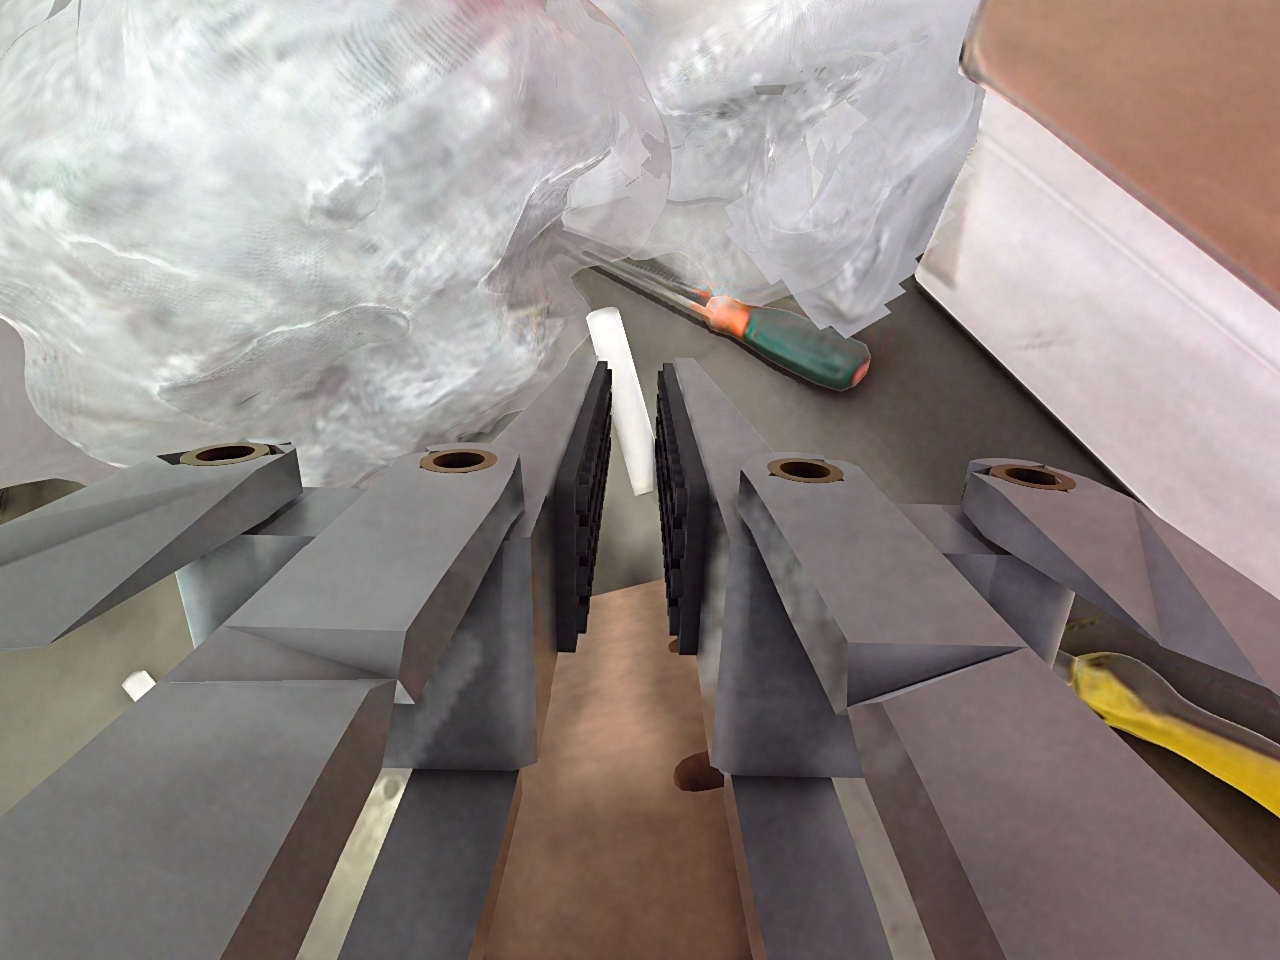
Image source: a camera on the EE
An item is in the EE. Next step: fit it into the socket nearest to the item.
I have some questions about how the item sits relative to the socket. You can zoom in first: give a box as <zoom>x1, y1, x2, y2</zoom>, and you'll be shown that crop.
<zoom>390, 250, 890, 750</zoom>
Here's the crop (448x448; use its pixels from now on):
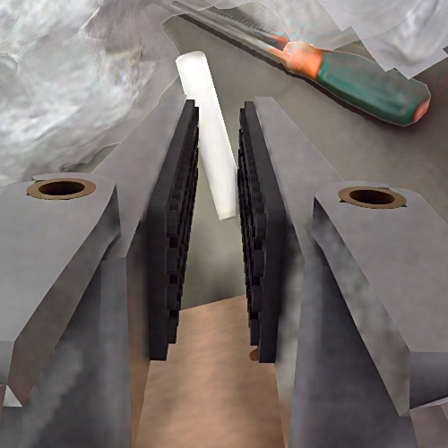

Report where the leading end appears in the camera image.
[234, 217]

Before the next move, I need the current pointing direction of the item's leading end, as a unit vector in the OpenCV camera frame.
[0.26, 0.96, -0.05]

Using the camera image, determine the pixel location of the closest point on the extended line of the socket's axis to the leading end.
[234, 215]

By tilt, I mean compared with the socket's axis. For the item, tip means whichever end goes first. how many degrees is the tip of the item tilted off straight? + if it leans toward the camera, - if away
+8°

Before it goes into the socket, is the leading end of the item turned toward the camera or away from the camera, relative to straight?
toward

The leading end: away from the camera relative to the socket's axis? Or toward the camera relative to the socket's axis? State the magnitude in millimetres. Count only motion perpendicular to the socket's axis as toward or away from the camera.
toward, 3.8 mm

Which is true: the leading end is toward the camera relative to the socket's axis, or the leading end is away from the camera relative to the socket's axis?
toward

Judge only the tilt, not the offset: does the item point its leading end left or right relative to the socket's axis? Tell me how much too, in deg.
right, 1 degree
